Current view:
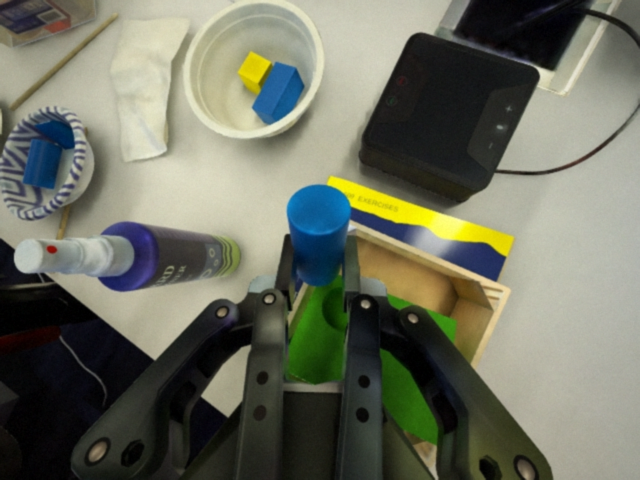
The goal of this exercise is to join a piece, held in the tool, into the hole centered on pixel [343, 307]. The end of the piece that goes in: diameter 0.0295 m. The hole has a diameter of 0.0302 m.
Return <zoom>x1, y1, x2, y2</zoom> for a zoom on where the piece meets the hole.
<zoom>240, 140, 430, 330</zoom>
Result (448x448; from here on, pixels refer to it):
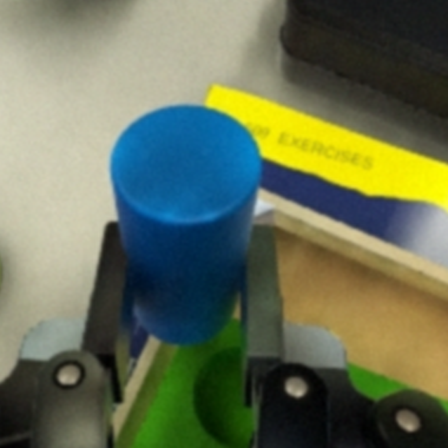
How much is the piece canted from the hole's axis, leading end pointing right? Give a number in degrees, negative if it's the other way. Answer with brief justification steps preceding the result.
Leading end at [184, 296]
50 mm back along its center line: [185, 187]
If it were straight, that would be at [183, 189]
The difference has a component of 1.5 px right
At about 4.9 px/mm, that's 1.5 / 4.9 = 0.3 mm
Its rear end leans asin(0.3 / 50) = 0° that way
=> 0
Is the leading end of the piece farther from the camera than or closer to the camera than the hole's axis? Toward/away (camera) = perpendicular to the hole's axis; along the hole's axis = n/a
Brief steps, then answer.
Leading end at [184, 296], hole at [244, 395]
Gap along the axis ≈ 22.1 mm
Pushed straight in, it lands at [185, 327]
Its miss has a component of 60.5 px farther from the camera
Scale that way ≈ 3.21 px/mm
Offset = 60.5 / 3.21 = 18.8 mm
=> Farther
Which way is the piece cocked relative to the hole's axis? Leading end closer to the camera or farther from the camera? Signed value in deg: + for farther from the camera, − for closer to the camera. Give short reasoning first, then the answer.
If it were straight, the piece would be seen about 26° from end-on
It's seen about 26° from end-on
Its rear end leans 26 - 26 = 0°
=> 0
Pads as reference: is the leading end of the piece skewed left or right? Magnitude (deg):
0°
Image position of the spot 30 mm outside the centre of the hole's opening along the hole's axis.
[253, 360]
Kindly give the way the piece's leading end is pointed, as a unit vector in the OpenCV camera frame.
[-0.01, 0.53, 0.85]
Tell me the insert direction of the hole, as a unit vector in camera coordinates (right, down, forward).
[0.00, 0.52, 0.85]
